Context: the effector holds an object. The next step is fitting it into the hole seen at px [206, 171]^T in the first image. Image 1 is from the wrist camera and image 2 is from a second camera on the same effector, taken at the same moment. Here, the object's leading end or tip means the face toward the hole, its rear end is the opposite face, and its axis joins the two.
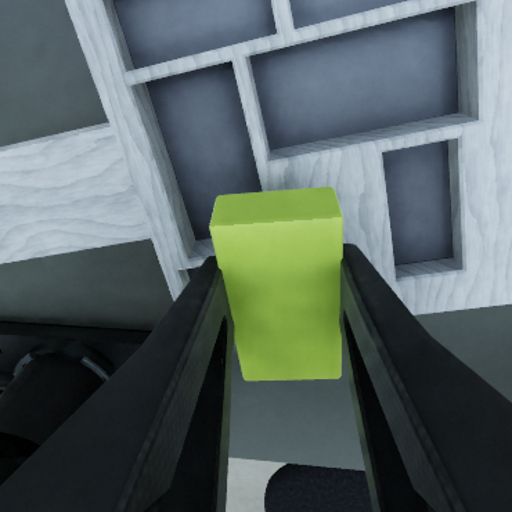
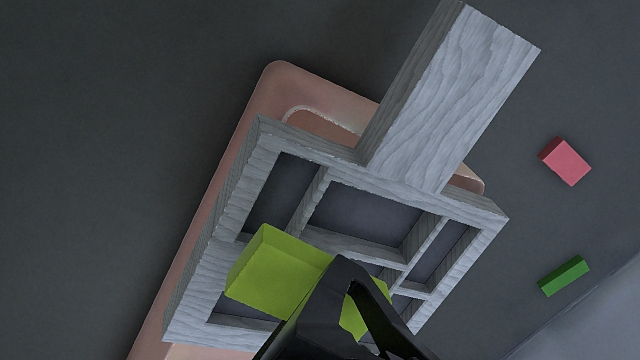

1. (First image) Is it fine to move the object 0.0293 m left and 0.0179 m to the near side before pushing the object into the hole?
Not yet. Swing the object's rear end 5° left and 9° to the near side, pivoting on its leading end. Turn it 7° counterclockwise, as seen from its rear end. Then make that move, and guide it straight in.
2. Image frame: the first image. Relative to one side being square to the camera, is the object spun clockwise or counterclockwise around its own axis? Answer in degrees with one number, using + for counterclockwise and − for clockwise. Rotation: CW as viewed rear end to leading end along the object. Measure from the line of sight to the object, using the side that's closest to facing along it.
2
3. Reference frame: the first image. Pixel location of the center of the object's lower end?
(282, 276)
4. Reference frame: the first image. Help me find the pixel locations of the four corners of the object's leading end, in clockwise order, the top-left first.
(215, 193), (334, 183), (334, 340), (245, 343)
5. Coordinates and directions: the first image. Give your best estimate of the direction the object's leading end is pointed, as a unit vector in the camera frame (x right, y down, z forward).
[0.05, -0.51, 0.86]
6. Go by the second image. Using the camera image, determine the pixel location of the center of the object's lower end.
(308, 277)
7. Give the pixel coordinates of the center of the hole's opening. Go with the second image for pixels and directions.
(373, 227)
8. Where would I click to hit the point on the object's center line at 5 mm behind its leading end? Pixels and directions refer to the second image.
(309, 286)
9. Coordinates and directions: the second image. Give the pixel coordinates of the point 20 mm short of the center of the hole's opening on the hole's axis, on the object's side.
(389, 258)
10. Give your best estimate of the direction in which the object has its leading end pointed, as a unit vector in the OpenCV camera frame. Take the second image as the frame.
[-0.07, -0.48, 0.87]
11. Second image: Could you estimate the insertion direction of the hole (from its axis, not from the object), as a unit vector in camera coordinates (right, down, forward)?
[-0.23, -0.54, 0.81]
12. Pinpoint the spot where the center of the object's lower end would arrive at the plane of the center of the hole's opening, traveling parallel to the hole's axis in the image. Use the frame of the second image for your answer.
(298, 245)
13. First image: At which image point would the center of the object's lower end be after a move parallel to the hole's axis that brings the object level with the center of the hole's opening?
(283, 240)
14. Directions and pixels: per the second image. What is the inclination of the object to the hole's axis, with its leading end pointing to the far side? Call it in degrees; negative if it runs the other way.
7
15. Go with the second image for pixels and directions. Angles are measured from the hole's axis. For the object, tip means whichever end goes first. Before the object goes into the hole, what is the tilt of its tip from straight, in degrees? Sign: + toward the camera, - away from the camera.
-7°
